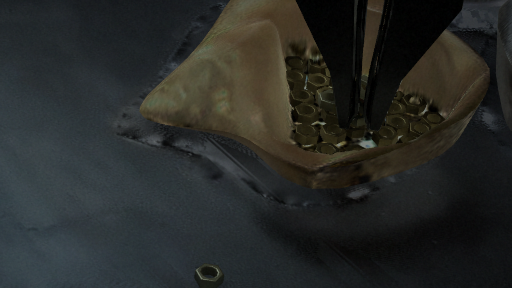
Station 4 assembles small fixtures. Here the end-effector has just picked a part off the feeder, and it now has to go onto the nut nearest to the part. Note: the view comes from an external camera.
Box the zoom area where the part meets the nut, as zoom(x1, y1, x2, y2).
zoom(310, 90, 410, 190)
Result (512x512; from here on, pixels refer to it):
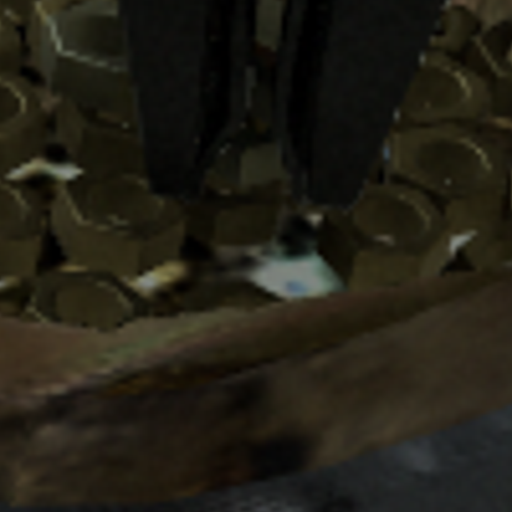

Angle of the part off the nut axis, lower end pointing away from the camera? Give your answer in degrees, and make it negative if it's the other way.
7

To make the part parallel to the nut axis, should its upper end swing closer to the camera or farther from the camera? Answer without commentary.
farther

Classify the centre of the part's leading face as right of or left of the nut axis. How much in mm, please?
right, 0.7 mm

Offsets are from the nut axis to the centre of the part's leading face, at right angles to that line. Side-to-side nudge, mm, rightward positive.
-0.7 mm

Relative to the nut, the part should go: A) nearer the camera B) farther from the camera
B
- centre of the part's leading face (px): (245, 144)
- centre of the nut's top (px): (229, 169)
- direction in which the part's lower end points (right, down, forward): [-0.06, 0.71, 0.70]
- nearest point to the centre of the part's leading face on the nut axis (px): (243, 106)
